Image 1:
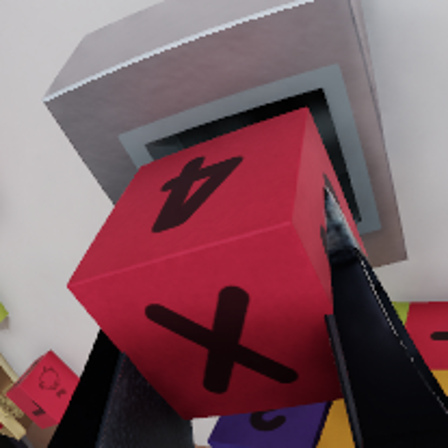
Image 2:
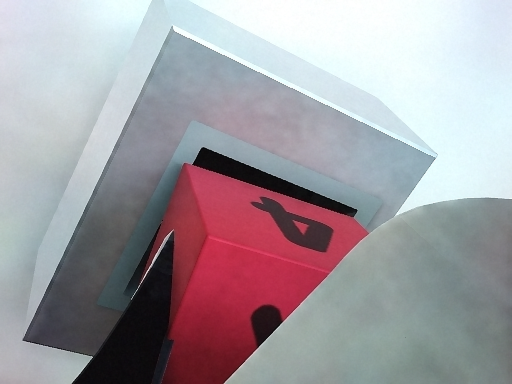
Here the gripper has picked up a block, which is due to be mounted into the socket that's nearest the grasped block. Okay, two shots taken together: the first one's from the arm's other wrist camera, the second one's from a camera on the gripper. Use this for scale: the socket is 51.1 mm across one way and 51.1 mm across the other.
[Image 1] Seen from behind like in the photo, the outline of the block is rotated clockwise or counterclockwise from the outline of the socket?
counterclockwise
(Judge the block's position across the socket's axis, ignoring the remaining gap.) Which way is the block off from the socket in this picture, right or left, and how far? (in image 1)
Left, 1.6 mm
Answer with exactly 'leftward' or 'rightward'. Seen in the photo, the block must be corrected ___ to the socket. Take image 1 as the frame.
rightward
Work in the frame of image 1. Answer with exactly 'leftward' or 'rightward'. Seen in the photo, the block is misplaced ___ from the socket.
leftward
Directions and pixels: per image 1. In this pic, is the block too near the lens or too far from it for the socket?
Too far
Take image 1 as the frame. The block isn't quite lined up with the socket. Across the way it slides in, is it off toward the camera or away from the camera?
away
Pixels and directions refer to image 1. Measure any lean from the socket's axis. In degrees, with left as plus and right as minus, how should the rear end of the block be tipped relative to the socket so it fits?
-9°
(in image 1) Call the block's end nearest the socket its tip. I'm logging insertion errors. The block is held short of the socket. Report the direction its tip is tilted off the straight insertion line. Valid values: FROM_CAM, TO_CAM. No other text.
FROM_CAM
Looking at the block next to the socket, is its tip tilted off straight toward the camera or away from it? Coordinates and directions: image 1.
Its tip is tilted off away from the camera.
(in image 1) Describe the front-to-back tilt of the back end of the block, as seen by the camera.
Leaning toward the camera
